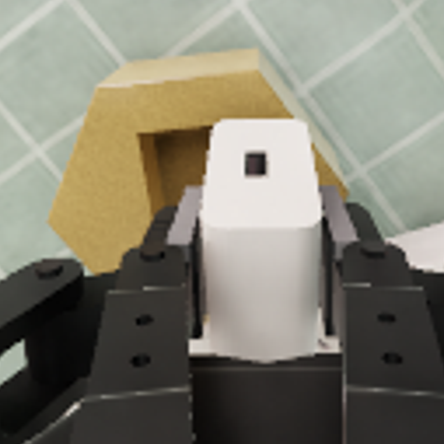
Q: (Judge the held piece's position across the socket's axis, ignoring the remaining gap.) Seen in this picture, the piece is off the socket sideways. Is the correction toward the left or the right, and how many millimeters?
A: Toward the left, 19.0 mm

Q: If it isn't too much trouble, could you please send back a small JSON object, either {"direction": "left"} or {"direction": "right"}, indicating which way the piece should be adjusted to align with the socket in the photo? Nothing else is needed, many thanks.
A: {"direction": "left"}

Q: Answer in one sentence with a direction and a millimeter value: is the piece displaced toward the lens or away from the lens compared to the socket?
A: It is displaced 10.5 mm toward the lens.

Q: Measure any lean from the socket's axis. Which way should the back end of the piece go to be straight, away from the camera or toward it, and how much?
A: Toward the camera, 10.8 degrees.

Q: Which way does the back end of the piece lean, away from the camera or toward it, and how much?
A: Away from the camera, 10.8 degrees.

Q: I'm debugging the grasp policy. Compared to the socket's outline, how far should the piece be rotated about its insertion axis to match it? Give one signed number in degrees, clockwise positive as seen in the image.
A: -5.4°

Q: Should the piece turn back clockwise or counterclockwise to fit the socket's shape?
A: counterclockwise

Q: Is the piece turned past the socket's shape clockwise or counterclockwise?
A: clockwise

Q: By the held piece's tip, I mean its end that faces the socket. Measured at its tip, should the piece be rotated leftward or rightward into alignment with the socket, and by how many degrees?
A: Rightward, 2.0°

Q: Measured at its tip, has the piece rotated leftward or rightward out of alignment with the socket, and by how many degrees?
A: Leftward, 2.0°

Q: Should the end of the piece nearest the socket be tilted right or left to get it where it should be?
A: right
